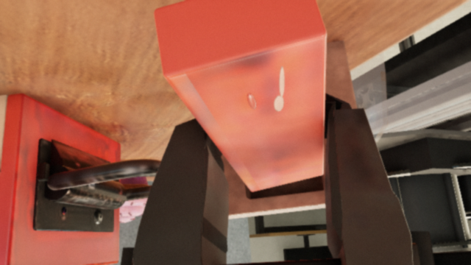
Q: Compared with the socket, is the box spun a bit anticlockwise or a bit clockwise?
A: anticlockwise
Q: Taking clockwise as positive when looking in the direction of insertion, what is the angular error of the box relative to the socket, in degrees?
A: -6°
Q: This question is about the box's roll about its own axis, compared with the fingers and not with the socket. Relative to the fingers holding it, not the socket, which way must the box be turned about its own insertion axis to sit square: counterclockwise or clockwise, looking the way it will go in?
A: Clockwise
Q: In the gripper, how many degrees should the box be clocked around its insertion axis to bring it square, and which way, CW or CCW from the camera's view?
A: 9° CW
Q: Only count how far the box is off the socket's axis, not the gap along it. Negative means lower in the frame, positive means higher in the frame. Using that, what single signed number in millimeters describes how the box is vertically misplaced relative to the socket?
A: +1.7 mm
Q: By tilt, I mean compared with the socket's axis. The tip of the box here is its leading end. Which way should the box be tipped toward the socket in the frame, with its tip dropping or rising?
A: rising
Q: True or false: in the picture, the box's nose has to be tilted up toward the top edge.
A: True
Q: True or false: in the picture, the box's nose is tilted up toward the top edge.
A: False
